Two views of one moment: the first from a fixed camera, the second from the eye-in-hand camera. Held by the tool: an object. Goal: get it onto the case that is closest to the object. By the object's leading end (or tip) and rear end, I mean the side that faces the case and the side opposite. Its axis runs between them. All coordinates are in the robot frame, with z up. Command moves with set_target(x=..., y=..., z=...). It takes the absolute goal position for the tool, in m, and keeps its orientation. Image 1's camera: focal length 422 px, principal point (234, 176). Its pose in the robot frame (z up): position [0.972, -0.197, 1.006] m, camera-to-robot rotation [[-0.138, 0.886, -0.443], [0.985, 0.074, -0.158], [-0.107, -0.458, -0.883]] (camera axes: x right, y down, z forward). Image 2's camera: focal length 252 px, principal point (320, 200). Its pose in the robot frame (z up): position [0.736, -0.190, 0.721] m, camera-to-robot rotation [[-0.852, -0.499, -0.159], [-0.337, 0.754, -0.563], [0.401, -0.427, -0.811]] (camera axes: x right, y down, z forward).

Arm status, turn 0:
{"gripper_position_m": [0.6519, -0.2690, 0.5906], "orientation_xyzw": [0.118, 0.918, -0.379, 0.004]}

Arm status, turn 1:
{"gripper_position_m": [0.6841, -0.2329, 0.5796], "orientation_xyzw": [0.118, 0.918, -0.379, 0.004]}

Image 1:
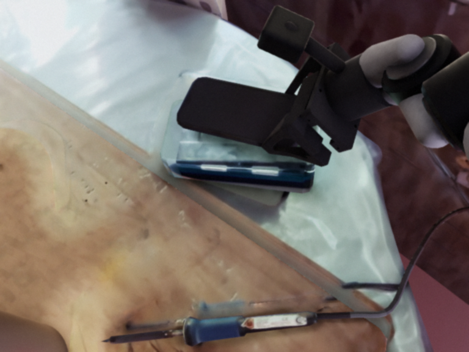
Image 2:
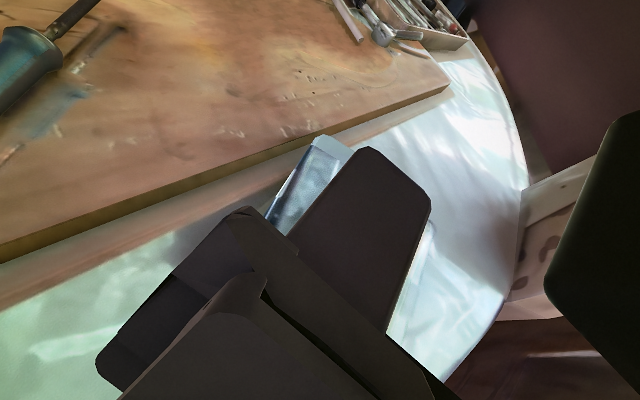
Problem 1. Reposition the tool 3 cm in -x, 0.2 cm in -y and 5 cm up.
set_target(x=0.6541, y=-0.2349, z=0.6296)
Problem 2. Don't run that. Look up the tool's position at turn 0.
[0.6519, -0.2690, 0.5906]
